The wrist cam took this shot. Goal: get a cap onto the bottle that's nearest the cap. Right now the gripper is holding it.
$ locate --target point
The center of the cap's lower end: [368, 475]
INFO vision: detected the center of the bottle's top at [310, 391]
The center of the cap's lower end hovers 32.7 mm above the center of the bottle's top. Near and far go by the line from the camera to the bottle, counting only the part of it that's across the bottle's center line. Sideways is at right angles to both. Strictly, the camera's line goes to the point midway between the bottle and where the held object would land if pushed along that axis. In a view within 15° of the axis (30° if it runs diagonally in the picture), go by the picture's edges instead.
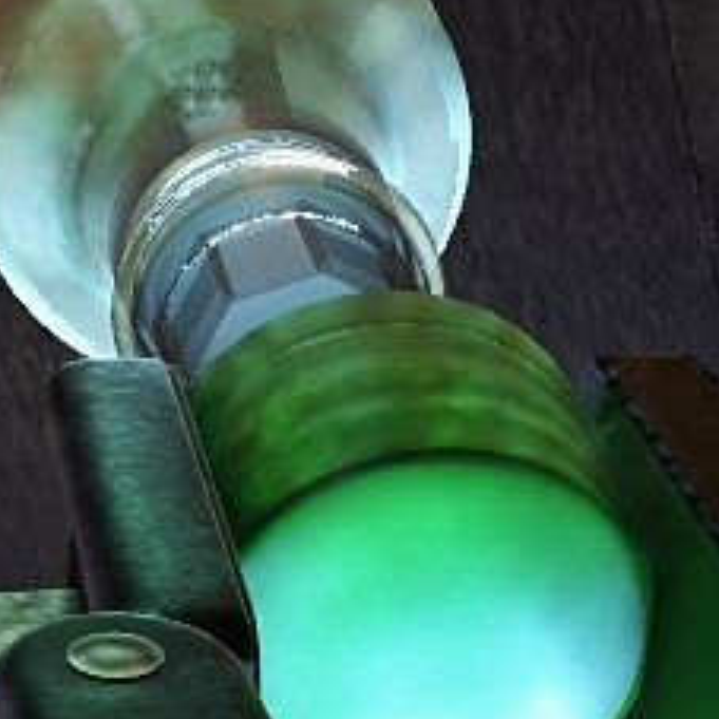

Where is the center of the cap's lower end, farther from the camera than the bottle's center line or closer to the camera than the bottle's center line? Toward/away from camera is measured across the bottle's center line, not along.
Closer
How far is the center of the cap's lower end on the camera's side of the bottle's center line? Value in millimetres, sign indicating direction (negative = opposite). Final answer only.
7
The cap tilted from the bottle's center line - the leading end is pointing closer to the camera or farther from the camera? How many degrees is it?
Closer, 10°
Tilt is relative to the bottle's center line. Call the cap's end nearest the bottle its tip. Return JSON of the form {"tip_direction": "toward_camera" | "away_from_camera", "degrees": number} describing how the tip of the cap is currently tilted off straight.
{"tip_direction": "toward_camera", "degrees": 10}
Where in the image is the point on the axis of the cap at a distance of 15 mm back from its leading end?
[415, 620]
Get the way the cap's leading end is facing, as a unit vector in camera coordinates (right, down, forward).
[0.02, -0.48, 0.88]
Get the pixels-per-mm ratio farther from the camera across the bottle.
13.0
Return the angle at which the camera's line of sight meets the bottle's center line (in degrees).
22°
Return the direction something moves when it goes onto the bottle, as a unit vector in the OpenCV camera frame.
[0.05, -0.32, 0.95]
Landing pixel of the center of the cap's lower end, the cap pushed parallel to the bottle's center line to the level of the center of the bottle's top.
[297, 300]
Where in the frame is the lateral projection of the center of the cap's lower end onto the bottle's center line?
[383, 580]
